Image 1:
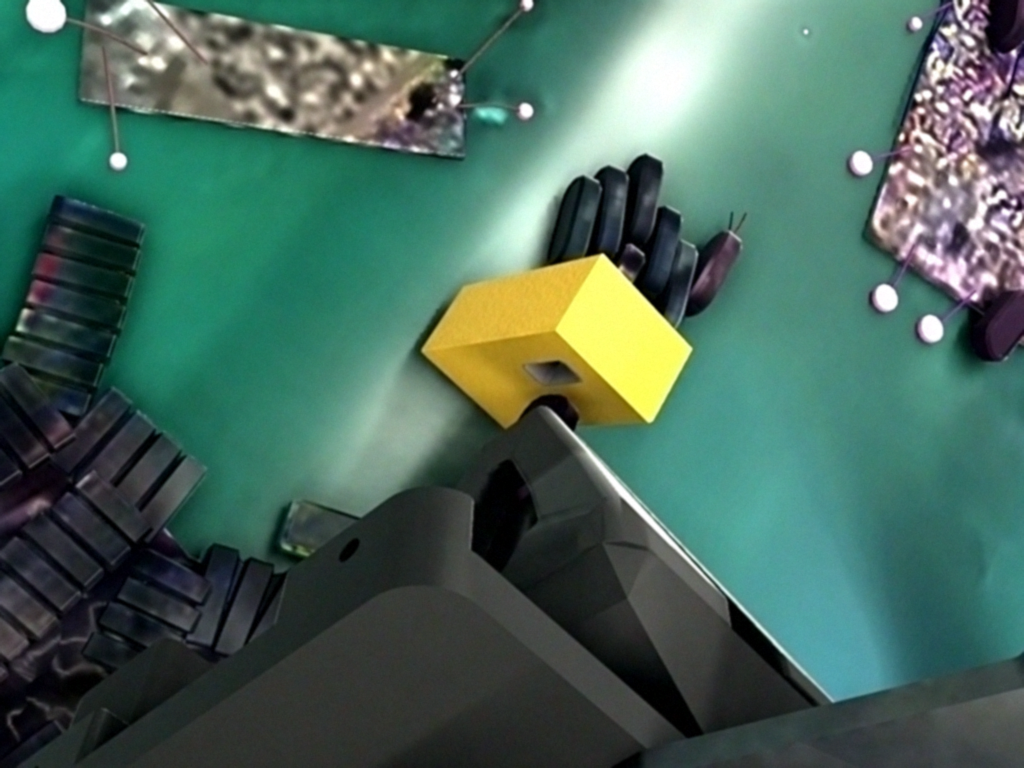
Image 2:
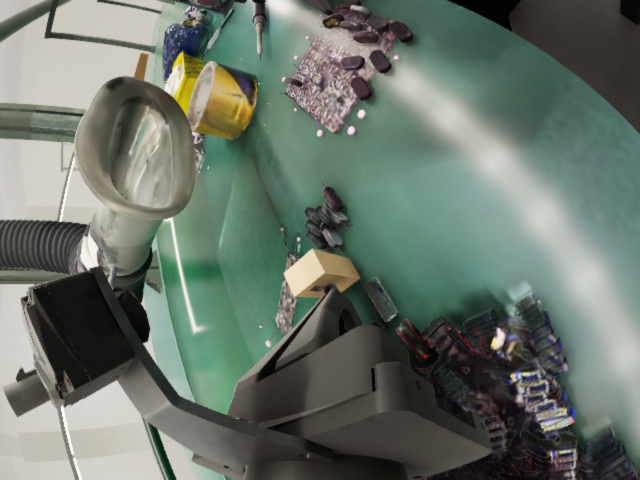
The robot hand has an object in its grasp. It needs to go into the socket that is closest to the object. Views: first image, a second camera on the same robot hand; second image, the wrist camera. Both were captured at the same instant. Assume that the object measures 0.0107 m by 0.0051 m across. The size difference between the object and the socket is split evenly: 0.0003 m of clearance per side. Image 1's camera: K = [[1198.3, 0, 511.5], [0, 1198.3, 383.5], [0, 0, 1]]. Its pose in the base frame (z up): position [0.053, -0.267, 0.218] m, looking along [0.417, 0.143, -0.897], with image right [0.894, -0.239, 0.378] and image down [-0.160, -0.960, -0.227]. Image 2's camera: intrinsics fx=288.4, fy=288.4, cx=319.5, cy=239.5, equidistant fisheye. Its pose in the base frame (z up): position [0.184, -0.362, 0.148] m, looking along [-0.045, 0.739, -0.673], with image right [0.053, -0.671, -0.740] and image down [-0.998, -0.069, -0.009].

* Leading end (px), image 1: [562, 400]
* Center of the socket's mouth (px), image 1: [552, 373]
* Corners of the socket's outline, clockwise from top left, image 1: [522, 365], [561, 360], [583, 381], [543, 385]
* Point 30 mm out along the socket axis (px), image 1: [466, 515]
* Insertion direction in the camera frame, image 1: [0.48, -0.78, 0.40]
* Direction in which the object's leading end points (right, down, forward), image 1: [0.53, -0.77, 0.37]
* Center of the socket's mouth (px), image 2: [318, 288]
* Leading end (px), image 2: [328, 284]
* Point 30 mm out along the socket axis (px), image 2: [340, 332]
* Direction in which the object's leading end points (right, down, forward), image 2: [-0.44, -0.79, 0.43]
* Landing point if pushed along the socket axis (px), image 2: [327, 283]
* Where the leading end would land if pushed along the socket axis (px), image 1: [565, 395]

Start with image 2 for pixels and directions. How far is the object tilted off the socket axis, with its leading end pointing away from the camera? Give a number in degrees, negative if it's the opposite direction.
-3

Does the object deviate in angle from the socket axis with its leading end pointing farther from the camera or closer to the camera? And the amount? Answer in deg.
3° closer

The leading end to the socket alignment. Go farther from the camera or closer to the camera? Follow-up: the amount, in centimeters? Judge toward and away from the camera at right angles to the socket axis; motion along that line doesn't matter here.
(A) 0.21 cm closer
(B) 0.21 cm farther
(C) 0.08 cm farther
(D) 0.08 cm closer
C

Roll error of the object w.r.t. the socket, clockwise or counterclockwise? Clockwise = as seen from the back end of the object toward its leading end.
Clockwise

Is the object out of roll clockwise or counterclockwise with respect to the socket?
Clockwise
